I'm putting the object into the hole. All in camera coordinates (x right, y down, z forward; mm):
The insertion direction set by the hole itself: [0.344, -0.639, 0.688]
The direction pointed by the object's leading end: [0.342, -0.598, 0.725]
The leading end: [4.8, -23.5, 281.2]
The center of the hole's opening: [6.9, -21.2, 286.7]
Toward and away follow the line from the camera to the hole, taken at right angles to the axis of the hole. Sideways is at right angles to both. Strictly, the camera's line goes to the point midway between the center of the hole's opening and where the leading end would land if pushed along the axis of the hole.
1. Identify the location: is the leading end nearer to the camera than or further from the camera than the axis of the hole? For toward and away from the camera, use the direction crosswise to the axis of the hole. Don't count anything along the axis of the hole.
nearer
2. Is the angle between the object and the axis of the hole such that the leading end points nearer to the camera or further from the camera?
further
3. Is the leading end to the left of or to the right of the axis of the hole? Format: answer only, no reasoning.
left
